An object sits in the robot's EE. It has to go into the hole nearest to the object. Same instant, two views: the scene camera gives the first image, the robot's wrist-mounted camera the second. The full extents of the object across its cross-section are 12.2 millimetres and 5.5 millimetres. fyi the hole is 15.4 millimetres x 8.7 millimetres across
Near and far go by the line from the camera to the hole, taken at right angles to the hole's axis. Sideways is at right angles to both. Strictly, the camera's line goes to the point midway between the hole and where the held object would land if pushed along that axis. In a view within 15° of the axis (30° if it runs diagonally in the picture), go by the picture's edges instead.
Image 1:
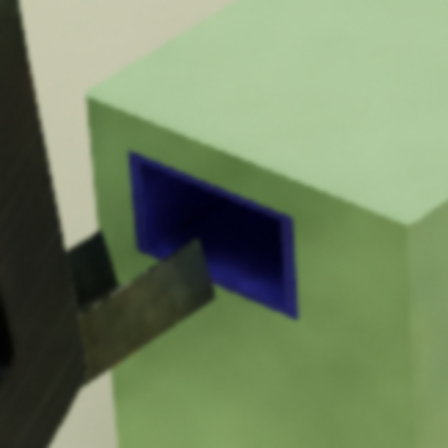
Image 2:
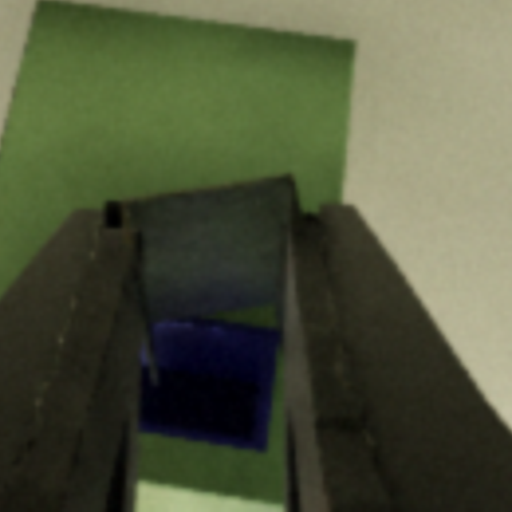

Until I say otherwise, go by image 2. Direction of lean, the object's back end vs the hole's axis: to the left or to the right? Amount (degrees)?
Left, 0.3°

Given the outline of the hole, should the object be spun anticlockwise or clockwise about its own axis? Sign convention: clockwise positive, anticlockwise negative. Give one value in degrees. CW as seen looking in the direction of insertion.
16.9

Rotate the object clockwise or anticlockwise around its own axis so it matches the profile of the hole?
Clockwise

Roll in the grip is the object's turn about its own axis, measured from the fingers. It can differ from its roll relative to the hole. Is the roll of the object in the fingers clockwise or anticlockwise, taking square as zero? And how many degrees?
Anticlockwise, 10.0°

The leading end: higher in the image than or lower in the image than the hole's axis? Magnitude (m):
Higher, 0.002 m

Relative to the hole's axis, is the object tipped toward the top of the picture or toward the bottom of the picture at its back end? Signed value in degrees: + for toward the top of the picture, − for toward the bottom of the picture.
-0.5
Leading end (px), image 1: (156, 263)
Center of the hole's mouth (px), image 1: (212, 234)
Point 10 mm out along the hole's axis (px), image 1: (131, 288)
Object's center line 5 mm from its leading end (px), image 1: (116, 290)
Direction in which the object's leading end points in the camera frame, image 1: [0.70, -0.41, 0.58]
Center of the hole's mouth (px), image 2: (174, 373)
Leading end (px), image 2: (216, 340)
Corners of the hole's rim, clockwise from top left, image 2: (101, 310), (264, 335), (252, 440), (81, 412)
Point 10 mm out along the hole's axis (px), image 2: (171, 347)
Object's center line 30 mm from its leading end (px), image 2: (213, 242)
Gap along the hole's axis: 0.003 m
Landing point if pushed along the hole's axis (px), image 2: (216, 349)
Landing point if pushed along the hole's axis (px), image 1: (182, 246)

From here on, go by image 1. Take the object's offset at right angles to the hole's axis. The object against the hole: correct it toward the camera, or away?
toward the camera
